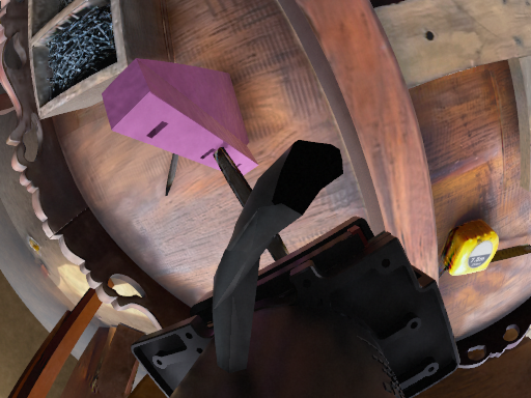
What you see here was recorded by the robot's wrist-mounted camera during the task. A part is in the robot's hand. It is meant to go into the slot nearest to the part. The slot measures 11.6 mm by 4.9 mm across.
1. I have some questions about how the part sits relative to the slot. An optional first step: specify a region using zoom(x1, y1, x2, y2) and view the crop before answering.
zoom(170, 120, 280, 230)
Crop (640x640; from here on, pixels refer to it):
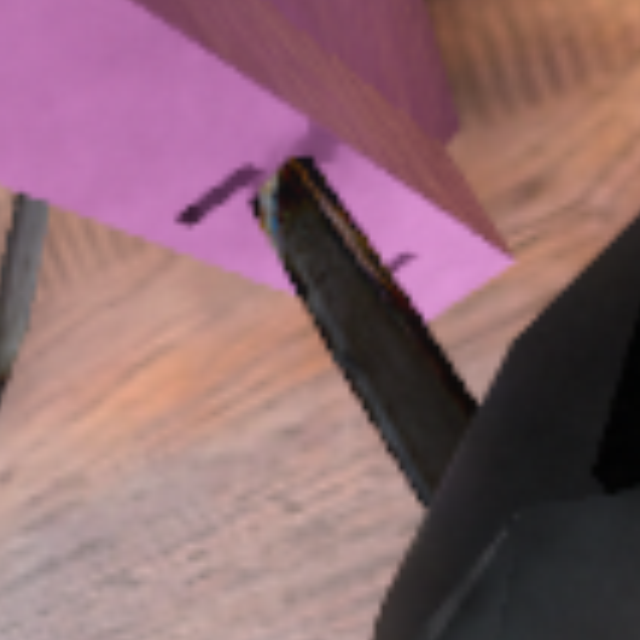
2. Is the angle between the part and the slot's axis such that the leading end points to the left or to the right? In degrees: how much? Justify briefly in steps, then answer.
Leading end at [278, 179]
30 mm back along its center line: [402, 390]
If it were straight, that would be at [403, 389]
The difference has a component of 0.2 px to the left
At about 8.93 px/mm, that's 0.2 / 8.93 = 0.0 mm
Its rear end leans asin(0.0 / 30) = 0° that way
So: 0°
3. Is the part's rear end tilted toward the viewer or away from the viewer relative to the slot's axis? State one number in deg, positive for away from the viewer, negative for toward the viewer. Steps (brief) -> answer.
If it were straight, the part would be seen about 65° from end-on
It's seen about 65° from end-on
Its rear end leans 65 - 65 = 0°
So: 0
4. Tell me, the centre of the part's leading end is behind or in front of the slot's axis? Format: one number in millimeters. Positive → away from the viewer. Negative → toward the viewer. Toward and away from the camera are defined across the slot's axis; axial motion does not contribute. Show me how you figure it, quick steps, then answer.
Leading end at [278, 179], slot at [219, 194]
Gap along the axis ≈ 1.3 mm
Pushed straight in, it lands at [274, 170]
Its miss has a component of 6.8 px away from the viewer
Scale that way ≈ 3.59 px/mm
Offset = 6.8 / 3.59 = 1.9 mm
So: +1.9
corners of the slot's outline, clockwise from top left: [171, 219], [248, 161], [266, 170], [190, 227]
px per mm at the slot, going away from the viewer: 3.6
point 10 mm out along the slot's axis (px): [257, 263]
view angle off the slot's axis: 65°
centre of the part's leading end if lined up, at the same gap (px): [223, 203]
